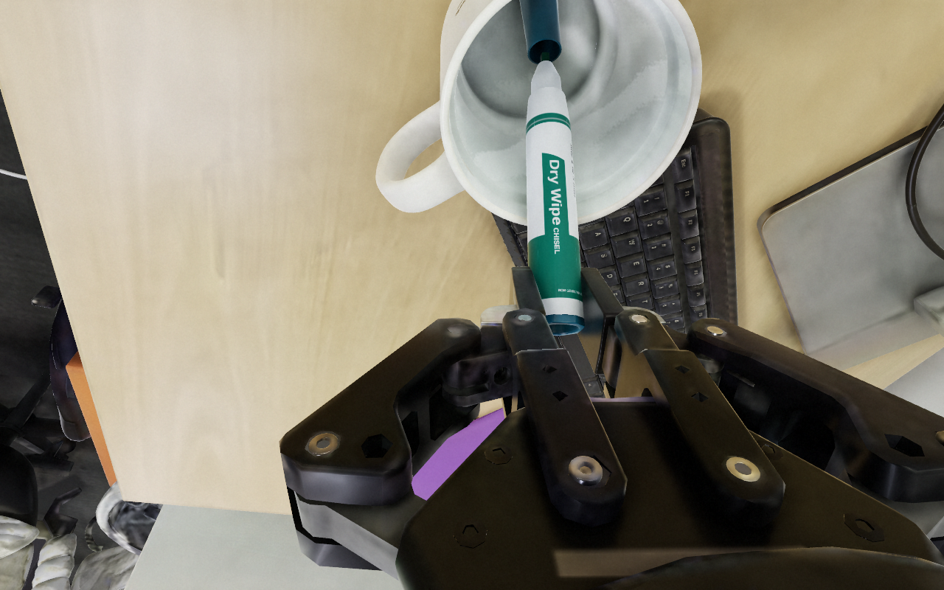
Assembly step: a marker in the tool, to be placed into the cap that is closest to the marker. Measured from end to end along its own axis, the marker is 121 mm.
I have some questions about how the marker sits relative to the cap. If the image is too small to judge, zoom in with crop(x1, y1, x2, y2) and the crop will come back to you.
crop(510, 10, 610, 110)
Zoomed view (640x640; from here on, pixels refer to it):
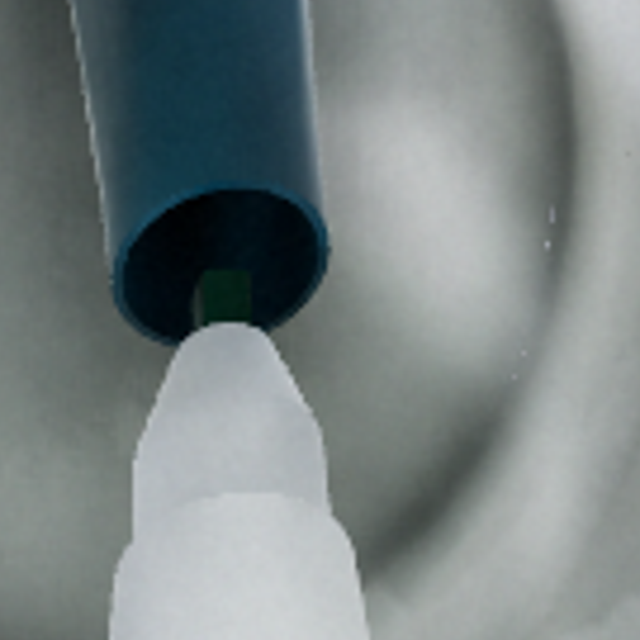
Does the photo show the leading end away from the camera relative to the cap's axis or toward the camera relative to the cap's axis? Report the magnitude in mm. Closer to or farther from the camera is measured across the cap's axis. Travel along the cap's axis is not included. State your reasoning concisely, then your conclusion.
Leading end at [217, 278], cap at [220, 267]
Gap along the axis ≈ 0.7 mm
Pushed straight in, it lands at [216, 270]
Its miss has a component of 1.3 px away from the camera
Scale that way ≈ 11.48 px/mm
Offset = 1.3 / 11.48 = 0.1 mm
=> away, 0.1 mm
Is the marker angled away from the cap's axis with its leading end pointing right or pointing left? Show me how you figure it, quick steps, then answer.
Leading end at [217, 278]
20 mm back along its center line: [228, 527]
If it were straight, that would be at [246, 529]
The difference has a component of 17.2 px left
At about 15.97 px/mm, that's 17.2 / 15.97 = 1.1 mm
Its rear end leans asin(1.1 / 20) = 3° that way, so its leading end points right
=> right
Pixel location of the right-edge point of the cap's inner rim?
[319, 246]
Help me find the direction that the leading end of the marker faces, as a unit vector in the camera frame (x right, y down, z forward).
[0.01, -0.95, 0.30]
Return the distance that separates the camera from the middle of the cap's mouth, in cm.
22.6 cm
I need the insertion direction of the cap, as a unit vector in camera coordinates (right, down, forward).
[-0.05, -0.96, 0.29]
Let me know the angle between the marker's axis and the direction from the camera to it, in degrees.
46 degrees
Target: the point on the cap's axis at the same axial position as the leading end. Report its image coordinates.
[221, 276]
